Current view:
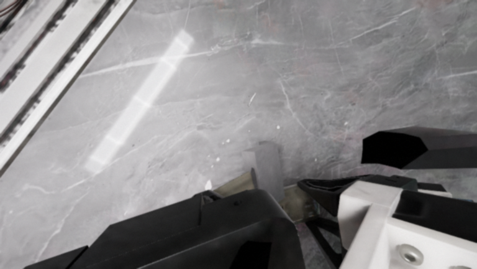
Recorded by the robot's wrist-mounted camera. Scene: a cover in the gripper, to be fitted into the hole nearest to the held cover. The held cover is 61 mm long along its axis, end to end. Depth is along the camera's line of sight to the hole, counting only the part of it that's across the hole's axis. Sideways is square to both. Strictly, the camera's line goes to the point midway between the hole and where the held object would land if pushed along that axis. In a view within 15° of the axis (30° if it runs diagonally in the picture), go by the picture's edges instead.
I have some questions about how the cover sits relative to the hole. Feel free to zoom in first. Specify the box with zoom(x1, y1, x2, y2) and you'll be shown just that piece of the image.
zoom(200, 140, 300, 240)
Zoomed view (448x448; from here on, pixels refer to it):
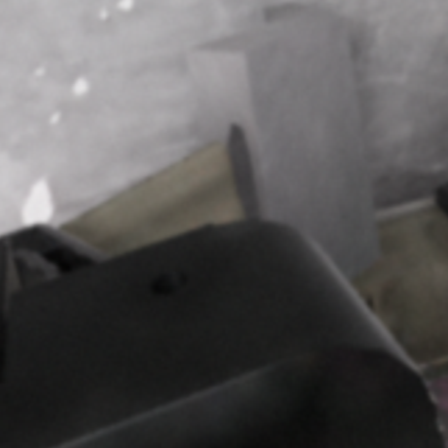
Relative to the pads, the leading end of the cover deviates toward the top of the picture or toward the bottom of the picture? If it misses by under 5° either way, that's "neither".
neither
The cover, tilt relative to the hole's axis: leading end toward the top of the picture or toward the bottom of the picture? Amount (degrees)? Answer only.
up, 3°
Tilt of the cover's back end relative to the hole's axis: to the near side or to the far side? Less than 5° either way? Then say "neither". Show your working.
If it were straight, the cover would be seen about 52° from end-on
It's seen about 62° from end-on
Its back end leans 62 - 52 = 10° to the far side, so its leading end points to the near side
Answer: far side
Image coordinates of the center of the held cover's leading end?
(239, 187)
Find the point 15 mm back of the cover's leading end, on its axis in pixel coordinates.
(186, 219)
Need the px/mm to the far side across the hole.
2.8
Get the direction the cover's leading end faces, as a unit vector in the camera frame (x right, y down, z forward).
[0.80, -0.30, 0.51]
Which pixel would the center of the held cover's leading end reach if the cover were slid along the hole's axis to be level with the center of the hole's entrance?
(244, 184)
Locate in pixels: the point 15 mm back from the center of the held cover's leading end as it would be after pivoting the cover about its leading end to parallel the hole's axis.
(189, 213)
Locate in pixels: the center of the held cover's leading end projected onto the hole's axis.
(240, 186)
